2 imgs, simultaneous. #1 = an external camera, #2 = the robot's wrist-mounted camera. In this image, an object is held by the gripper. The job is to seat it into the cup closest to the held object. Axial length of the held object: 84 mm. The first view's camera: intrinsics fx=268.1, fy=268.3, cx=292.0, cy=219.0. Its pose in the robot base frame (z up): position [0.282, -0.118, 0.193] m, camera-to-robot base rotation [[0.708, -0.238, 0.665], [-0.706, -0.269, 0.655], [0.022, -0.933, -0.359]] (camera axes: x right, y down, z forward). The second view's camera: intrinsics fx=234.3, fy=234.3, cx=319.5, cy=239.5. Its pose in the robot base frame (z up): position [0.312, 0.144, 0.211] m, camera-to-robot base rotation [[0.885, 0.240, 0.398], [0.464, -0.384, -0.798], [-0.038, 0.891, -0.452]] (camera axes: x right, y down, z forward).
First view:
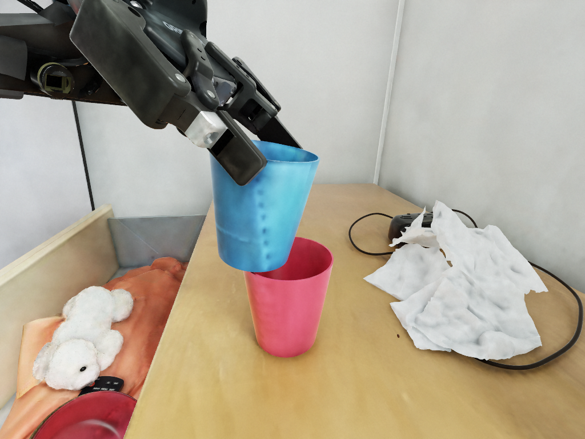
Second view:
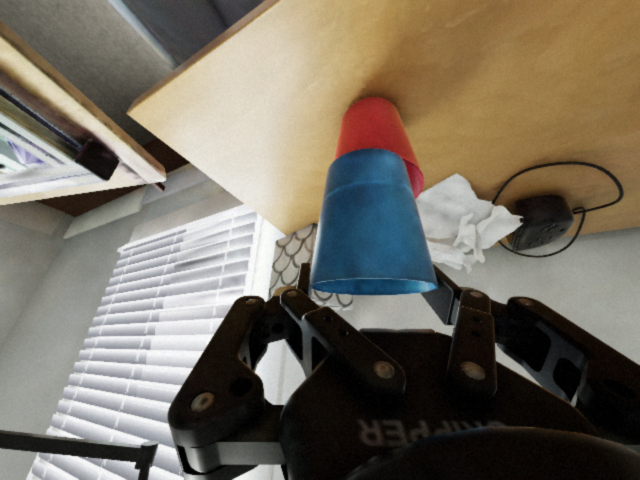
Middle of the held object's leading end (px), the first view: [253, 252]
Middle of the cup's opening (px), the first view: [287, 255]
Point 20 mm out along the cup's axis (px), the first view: [287, 233]
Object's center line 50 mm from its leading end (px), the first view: [260, 194]
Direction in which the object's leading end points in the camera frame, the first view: [-0.16, 0.91, 0.38]
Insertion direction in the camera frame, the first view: [-0.02, 0.93, 0.36]
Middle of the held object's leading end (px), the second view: [365, 174]
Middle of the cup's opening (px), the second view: [374, 191]
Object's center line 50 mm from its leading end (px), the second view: [367, 238]
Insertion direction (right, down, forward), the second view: [0.04, -0.89, 0.45]
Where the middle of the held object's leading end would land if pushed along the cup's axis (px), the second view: [365, 169]
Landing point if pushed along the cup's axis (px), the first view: [254, 257]
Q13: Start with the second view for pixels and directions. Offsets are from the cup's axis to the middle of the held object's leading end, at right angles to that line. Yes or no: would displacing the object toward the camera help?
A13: No
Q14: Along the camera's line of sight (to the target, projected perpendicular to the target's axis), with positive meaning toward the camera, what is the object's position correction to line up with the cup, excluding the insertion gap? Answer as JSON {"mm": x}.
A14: {"mm": -27.0}
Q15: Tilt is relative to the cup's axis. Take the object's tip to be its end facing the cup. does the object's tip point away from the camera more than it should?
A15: no
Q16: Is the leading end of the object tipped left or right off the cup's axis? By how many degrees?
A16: Right, 1°
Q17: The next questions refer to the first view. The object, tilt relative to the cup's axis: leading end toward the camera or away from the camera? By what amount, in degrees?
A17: Away, 2°
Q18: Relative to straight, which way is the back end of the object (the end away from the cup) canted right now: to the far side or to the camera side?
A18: Camera side
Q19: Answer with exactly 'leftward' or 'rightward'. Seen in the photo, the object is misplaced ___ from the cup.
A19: leftward
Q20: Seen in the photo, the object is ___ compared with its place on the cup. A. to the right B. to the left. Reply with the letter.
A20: B
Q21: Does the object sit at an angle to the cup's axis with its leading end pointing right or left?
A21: Left
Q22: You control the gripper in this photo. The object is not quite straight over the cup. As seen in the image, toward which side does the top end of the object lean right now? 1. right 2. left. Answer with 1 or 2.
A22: 1
